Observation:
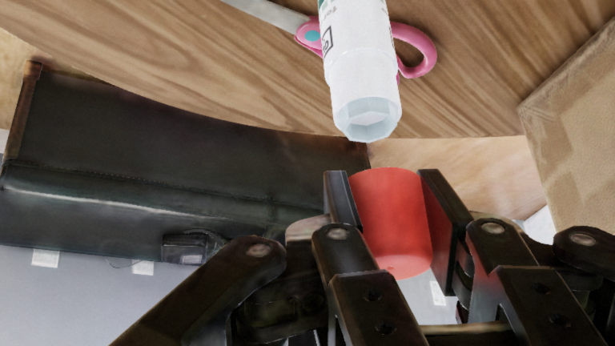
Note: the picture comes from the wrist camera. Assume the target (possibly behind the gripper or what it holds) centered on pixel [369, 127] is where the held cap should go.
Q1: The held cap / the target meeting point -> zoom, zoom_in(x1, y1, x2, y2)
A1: zoom_in(280, 60, 530, 310)
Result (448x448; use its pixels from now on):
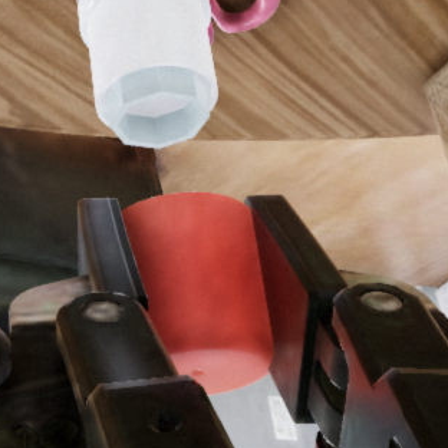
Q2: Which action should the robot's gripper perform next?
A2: It's lined up and straight, so slide it straight on.
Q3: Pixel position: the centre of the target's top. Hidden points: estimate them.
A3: (159, 121)
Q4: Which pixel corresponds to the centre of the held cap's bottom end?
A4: (178, 229)
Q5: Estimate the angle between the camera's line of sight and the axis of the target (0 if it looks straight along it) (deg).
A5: 56
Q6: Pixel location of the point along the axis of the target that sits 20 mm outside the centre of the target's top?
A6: (172, 213)
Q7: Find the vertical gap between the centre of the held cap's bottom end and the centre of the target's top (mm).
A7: 24
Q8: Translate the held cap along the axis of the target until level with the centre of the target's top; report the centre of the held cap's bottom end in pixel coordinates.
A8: (162, 114)
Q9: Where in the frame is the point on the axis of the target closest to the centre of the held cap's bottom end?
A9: (175, 235)
